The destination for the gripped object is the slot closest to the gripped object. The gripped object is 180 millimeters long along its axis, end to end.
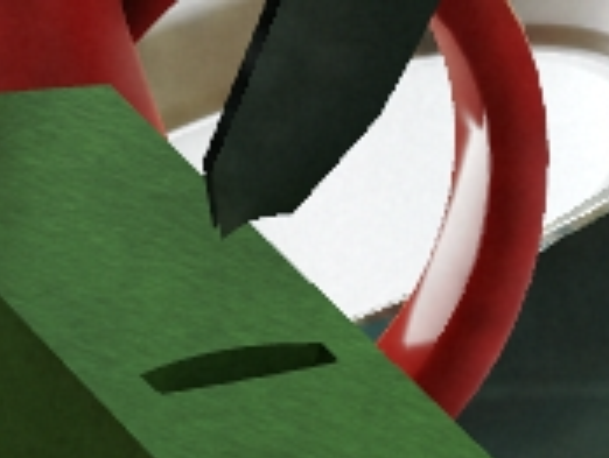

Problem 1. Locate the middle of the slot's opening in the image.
[239, 364]
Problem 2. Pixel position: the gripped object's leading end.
[250, 218]
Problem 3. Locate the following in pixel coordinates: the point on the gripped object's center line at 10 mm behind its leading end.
[297, 122]
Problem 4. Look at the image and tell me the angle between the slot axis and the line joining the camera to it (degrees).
58°
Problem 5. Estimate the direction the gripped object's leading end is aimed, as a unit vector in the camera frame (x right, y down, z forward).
[-0.41, 0.43, 0.81]
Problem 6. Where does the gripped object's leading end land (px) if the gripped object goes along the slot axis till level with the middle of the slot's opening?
[222, 296]
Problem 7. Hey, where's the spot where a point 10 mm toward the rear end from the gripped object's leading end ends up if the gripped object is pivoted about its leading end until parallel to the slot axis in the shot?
[297, 89]
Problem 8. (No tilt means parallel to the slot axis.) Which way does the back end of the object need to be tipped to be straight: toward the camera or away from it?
The back end needs to be tipped away from the camera.
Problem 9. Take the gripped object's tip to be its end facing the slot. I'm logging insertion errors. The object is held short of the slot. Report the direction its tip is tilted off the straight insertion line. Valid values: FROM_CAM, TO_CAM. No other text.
FROM_CAM
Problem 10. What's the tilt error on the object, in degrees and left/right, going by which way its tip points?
4° left
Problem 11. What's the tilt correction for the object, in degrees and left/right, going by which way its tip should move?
4° right
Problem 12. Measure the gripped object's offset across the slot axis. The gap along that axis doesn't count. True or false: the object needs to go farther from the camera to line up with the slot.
False
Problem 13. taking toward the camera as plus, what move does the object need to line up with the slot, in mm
+7.3 mm
